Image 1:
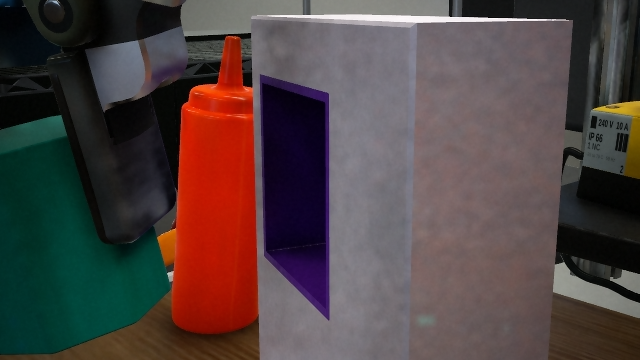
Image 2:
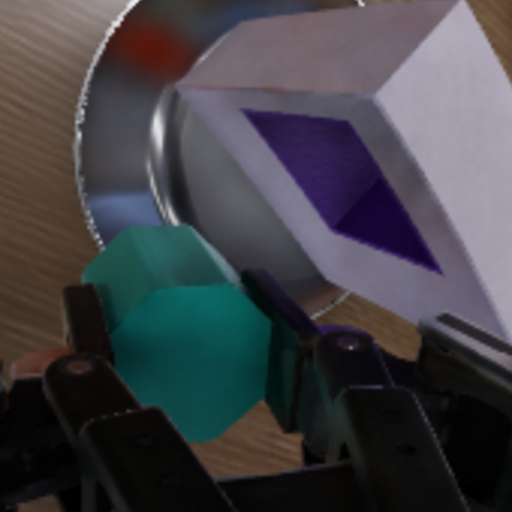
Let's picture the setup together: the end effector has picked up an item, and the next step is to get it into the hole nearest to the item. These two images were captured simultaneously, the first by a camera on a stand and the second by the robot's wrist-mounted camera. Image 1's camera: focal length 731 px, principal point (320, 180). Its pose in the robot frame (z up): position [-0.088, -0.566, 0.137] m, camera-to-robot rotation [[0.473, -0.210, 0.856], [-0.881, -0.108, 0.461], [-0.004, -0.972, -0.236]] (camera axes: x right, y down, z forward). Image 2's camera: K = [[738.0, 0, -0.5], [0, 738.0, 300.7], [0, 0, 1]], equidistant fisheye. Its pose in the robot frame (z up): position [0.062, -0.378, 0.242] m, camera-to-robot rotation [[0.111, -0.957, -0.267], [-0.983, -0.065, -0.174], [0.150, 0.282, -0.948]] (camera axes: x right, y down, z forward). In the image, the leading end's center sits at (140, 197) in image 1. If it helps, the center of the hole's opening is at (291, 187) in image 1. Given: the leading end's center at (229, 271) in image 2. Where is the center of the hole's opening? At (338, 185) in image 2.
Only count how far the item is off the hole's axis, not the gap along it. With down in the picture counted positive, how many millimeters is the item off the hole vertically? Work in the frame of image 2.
-4 mm
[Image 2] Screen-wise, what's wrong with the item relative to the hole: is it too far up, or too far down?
It's too far up on the screen.
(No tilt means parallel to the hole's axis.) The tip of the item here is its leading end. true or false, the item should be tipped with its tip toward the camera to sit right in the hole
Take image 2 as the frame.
false
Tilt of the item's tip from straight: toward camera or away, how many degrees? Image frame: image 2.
Toward, 12°
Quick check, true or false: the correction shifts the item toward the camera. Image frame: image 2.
False
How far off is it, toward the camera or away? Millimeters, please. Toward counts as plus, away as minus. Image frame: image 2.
+2 mm
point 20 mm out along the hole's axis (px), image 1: (207, 195)
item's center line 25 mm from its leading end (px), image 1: (24, 234)
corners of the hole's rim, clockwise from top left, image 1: (262, 82), (325, 102), (326, 309), (266, 251)
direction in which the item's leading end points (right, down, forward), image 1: [0.87, -0.30, 0.40]
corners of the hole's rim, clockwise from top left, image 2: (247, 114), (347, 127), (435, 268), (331, 228)
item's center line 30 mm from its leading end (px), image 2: (137, 360)
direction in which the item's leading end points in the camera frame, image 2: [0.66, -0.69, -0.30]
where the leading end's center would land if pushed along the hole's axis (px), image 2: (327, 169)
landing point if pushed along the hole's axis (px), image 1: (284, 183)
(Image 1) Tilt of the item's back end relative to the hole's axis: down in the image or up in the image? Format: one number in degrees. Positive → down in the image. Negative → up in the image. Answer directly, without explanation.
12
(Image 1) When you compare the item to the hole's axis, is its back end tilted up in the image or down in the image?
down
